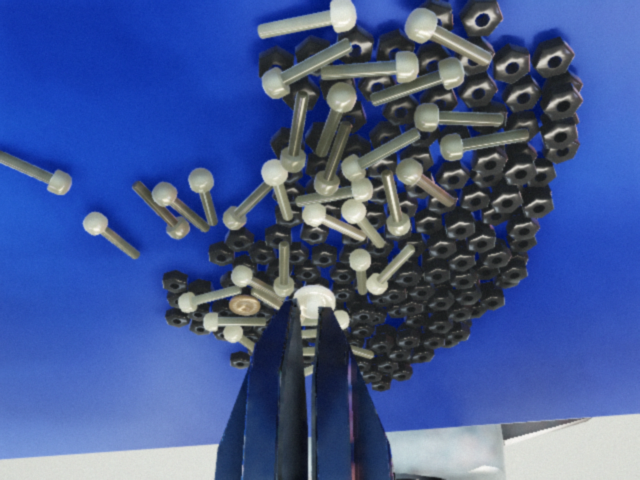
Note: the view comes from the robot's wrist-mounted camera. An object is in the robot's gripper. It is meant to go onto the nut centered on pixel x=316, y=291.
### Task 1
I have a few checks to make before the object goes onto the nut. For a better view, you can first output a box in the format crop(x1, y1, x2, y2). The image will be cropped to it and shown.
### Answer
crop(210, 170, 420, 380)
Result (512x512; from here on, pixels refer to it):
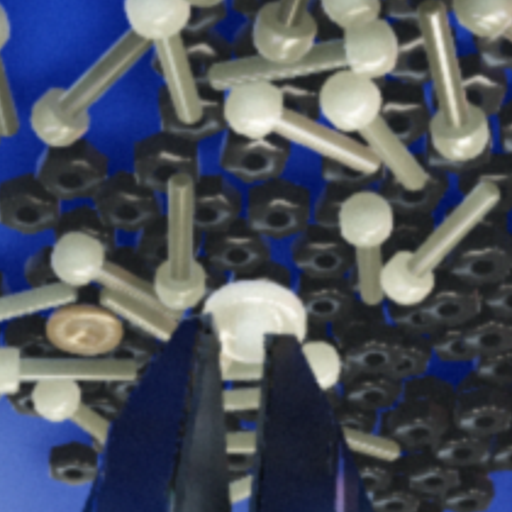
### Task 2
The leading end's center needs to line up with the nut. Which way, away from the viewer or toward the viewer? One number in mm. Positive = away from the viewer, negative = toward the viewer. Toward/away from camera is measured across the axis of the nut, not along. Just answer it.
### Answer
18.1
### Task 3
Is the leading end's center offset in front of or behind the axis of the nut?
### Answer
In front
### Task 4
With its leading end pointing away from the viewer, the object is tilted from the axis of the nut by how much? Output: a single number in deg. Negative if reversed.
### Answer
8.1
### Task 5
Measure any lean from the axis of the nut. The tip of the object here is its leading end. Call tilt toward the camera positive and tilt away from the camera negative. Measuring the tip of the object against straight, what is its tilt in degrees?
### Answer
-8.1°
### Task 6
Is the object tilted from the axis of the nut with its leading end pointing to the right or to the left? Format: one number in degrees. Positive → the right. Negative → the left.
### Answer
2.0
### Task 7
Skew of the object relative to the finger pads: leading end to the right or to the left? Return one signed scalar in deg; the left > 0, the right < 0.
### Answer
-0.6
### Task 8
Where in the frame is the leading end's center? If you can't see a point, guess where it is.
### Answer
(254, 317)
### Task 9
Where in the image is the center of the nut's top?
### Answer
(259, 296)
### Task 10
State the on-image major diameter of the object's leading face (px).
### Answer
103 px
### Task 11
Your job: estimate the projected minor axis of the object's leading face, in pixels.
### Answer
72 px
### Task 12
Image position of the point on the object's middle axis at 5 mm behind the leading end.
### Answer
(252, 350)
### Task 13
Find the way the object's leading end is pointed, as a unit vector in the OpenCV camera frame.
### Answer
[0.03, -0.64, 0.77]
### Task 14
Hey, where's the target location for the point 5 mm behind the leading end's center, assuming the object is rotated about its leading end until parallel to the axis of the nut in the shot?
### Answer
(254, 354)
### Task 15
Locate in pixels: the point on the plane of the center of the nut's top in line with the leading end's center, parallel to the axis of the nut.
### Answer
(255, 204)
